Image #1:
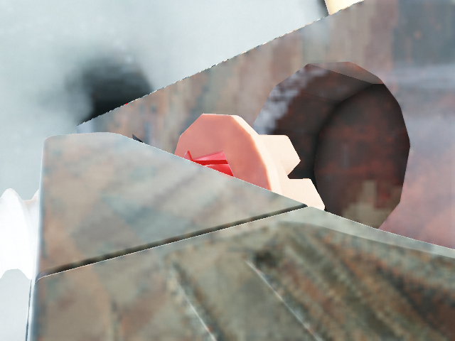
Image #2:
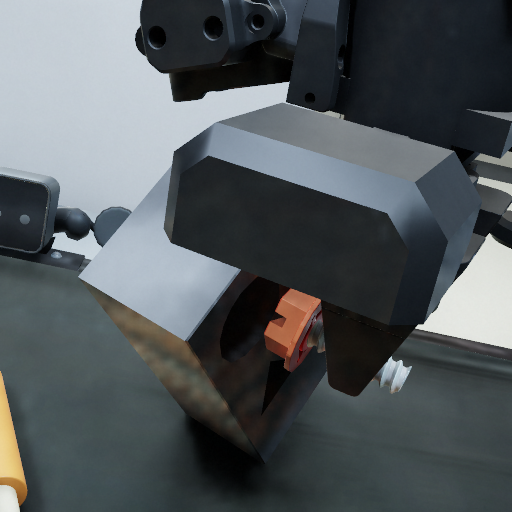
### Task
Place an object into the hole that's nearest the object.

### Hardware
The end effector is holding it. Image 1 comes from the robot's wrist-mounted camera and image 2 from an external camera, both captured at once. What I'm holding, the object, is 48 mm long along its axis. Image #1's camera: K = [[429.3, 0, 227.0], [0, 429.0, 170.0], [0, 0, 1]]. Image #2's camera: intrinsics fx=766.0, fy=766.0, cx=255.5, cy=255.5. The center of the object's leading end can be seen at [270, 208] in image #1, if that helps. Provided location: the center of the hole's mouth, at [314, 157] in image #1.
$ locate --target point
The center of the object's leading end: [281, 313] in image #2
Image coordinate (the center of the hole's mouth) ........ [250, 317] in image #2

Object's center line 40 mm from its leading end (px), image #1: [28, 233]
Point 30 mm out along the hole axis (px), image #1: [179, 147]
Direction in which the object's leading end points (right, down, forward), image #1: [0.84, -0.03, 0.55]
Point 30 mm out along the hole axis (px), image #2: [323, 357]
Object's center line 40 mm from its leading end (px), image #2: [382, 369]
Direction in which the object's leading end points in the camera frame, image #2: [-0.84, -0.45, 0.28]
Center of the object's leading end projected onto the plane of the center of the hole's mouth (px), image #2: [268, 305]
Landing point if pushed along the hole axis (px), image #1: [292, 207]
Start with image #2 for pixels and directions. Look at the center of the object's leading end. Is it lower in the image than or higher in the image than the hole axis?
Higher
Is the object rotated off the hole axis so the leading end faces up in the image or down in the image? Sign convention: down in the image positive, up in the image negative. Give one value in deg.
-1
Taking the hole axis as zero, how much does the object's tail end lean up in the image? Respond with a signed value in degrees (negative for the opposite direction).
-1
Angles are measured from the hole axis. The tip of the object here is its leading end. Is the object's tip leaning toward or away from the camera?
It's leaning toward the camera.
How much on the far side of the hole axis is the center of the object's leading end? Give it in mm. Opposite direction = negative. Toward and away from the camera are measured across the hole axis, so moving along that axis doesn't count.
8.4
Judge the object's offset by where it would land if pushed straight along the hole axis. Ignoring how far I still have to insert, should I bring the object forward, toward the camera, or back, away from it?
I should bring it forward.
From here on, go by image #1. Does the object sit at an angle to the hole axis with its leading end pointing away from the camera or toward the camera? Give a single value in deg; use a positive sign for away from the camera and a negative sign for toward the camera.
-9
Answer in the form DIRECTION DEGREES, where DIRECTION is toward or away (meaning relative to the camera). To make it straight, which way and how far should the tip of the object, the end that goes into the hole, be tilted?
away 9
